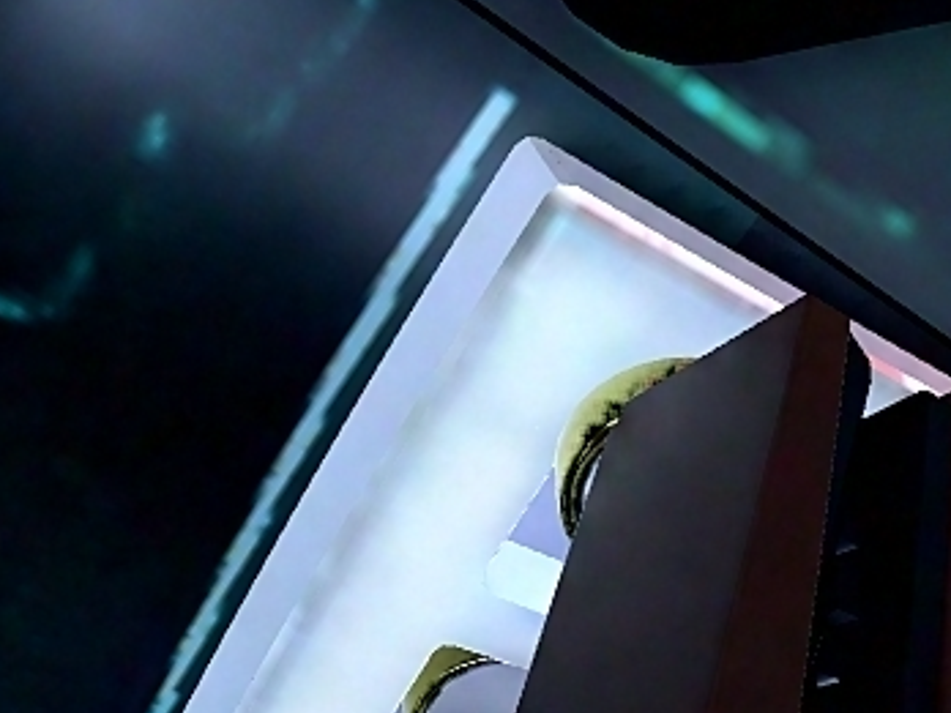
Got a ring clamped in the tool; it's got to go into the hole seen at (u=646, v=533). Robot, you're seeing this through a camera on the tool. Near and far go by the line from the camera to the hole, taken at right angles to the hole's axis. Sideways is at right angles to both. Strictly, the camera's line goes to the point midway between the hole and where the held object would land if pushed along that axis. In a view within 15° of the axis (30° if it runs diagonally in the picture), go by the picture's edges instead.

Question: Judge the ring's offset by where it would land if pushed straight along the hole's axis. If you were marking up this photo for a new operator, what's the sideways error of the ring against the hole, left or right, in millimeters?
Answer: Right, 6.4 mm

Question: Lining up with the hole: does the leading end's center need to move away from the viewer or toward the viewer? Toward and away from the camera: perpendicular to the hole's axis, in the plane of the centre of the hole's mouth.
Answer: Away

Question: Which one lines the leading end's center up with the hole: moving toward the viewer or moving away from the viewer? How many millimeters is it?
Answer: Away, 13.4 mm

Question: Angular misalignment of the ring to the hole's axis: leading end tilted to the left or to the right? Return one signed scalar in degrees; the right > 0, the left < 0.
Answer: 10

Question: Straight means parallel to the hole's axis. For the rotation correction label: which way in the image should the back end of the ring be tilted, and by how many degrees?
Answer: Right, 10°

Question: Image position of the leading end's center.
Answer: [674, 456]

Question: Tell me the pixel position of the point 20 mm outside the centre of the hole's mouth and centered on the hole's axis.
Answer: [704, 643]

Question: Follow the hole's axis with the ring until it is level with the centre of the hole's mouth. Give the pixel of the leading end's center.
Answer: [648, 413]
